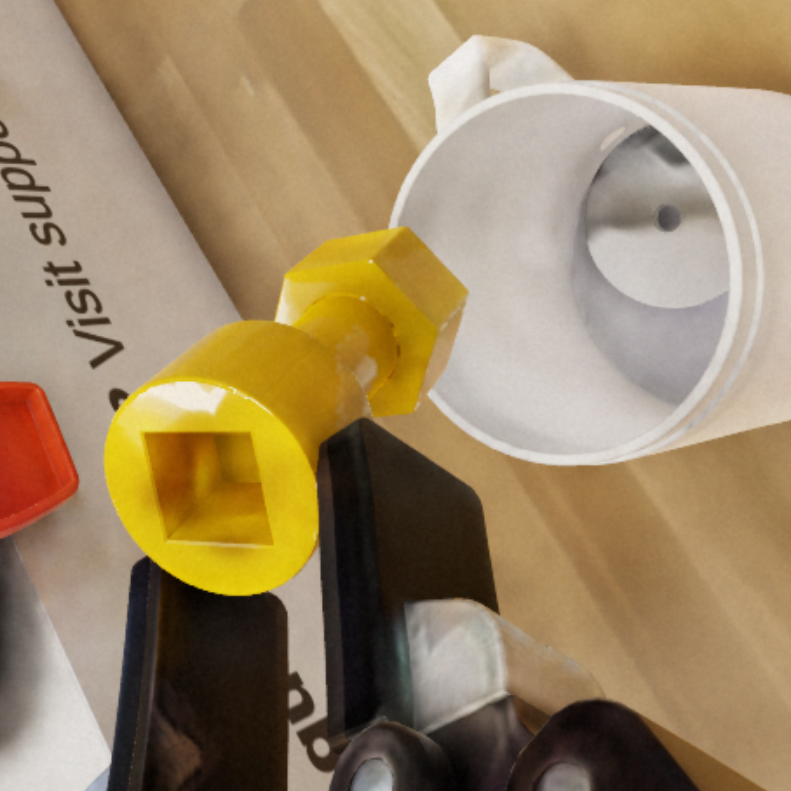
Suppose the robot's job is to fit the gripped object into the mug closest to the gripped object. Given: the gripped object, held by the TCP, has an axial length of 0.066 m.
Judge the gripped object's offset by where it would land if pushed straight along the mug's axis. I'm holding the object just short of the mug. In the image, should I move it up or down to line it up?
up
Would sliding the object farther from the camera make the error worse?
Yes
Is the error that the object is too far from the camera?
Yes
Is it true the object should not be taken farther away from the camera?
Yes
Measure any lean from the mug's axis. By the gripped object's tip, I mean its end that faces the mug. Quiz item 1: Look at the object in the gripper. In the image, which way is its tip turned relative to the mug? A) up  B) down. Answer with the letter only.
A
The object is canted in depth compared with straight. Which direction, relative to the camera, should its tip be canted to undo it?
Toward the camera
